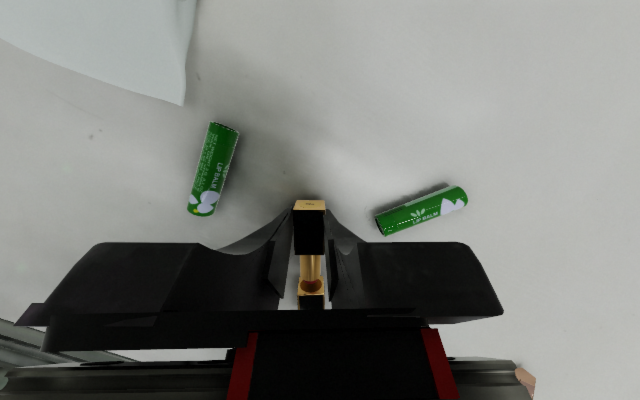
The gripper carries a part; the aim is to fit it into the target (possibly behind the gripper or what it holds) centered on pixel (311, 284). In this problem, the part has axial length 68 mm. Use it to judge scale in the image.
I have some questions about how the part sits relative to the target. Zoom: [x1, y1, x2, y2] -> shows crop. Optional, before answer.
[210, 200, 350, 340]
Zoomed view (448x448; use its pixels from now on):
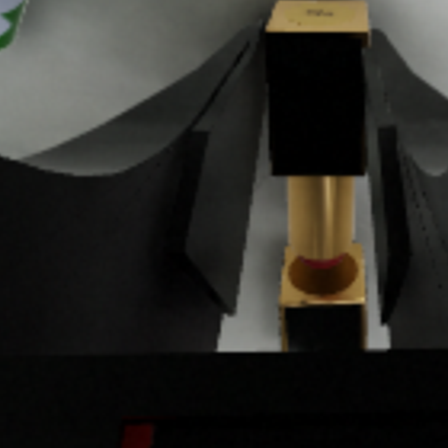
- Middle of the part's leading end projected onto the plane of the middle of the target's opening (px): [322, 278]
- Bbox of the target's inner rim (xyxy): [288, 247, 358, 296]

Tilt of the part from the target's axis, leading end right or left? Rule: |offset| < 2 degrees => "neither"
neither
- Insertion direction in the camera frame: [0.02, 0.96, 0.27]
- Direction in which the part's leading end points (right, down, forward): [-0.01, 0.95, 0.30]
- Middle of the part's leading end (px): [321, 253]
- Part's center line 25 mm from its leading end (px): [320, 173]

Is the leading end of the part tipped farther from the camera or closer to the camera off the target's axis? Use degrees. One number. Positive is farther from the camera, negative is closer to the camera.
+2

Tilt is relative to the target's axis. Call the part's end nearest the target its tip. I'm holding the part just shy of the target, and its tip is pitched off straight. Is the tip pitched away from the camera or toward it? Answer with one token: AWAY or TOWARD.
AWAY

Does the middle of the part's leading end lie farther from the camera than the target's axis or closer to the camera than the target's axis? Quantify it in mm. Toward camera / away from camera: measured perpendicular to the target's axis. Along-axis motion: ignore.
3 mm closer
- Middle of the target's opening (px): [323, 270]
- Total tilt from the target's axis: 3 degrees
